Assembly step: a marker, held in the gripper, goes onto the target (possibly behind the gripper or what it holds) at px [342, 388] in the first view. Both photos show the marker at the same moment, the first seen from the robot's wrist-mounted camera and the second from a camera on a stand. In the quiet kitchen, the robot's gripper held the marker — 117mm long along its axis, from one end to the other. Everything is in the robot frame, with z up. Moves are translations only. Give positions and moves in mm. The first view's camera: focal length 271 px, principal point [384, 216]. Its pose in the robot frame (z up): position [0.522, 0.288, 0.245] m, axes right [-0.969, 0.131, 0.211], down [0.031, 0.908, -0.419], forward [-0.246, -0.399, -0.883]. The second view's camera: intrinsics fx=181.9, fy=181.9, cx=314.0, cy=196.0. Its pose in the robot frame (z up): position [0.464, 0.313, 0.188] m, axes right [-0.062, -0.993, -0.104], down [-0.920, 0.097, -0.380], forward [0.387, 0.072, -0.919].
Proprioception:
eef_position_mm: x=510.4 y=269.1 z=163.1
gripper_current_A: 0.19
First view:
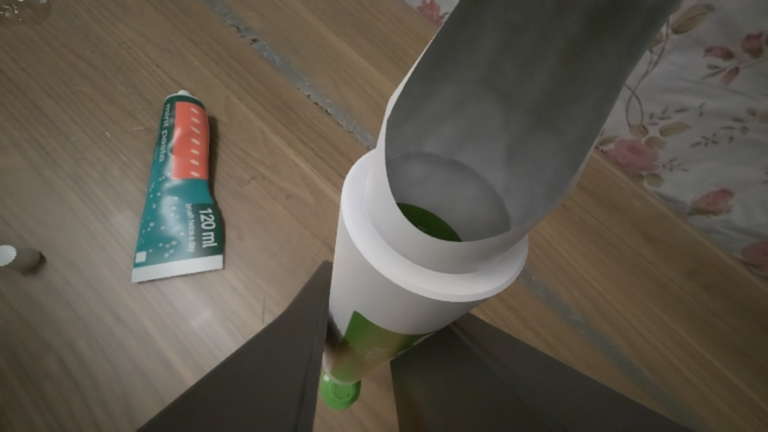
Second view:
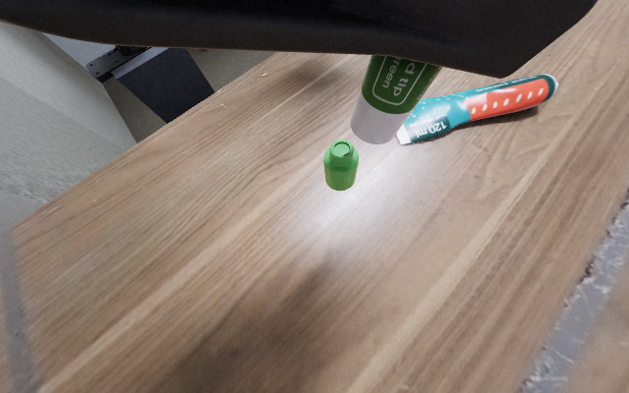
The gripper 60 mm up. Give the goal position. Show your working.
Now at x=510.4 y=269.1 z=163.1
Move by x=0.0 y=0.0 z=60.0
x: 510.4 + 0.0 = 510.4
y: 269.1 + 0.0 = 269.1
z: 163.1 + 60.0 = 223.1
Answer: x=510.4 y=269.1 z=223.1

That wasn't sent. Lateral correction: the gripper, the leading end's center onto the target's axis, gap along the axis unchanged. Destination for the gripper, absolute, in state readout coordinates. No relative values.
x=511.6 y=280.0 z=163.1

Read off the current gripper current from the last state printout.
0.19 A
